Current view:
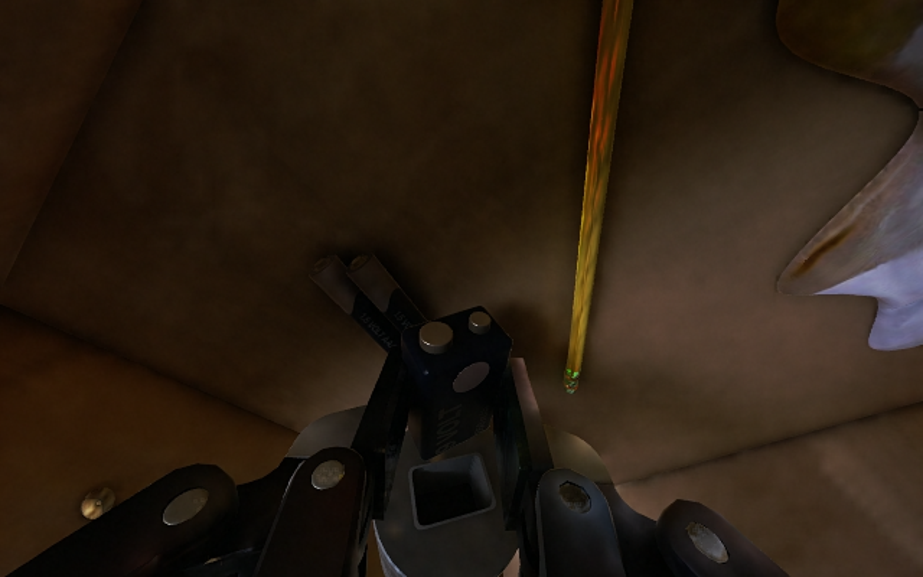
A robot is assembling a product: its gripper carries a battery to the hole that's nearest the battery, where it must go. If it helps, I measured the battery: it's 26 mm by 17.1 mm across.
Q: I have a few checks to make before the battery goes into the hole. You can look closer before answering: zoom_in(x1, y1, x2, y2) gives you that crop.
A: zoom_in(280, 297, 560, 577)
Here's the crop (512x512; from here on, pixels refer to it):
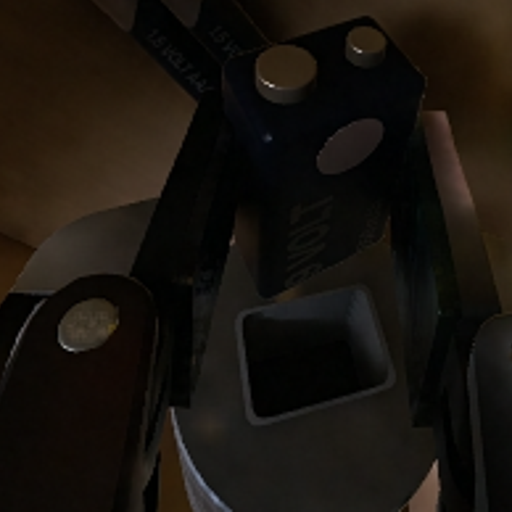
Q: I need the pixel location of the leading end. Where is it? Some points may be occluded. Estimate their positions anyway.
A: (306, 232)
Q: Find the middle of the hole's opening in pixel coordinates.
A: (313, 348)
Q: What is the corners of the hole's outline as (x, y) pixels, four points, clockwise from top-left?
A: (240, 315), (363, 287), (391, 382), (254, 422)
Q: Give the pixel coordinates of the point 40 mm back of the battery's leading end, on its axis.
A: (323, 90)
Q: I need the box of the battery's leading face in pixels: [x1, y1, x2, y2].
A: [225, 172, 386, 307]
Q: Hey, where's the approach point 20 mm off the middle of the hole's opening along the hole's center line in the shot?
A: (323, 306)
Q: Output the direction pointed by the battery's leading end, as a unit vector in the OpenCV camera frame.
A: [-0.09, 0.79, 0.60]
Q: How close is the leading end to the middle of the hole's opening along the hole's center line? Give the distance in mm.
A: 30 mm
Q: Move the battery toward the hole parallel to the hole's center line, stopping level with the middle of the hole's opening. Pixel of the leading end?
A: (295, 302)
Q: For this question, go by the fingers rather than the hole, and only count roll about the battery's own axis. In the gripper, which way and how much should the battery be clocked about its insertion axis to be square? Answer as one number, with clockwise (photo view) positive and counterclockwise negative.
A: 31°
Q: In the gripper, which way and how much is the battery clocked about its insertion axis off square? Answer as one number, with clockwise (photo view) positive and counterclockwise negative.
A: -31°
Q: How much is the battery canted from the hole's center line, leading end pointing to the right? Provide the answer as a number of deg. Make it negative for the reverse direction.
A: 1
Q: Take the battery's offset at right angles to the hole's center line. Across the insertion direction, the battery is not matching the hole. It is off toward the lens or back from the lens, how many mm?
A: Back from the lens, 8 mm.
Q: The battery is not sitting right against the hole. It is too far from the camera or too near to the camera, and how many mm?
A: Too far from the camera, by 8 mm.
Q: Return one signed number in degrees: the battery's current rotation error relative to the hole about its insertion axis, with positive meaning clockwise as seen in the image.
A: -14
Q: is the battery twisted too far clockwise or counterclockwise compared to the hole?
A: counterclockwise
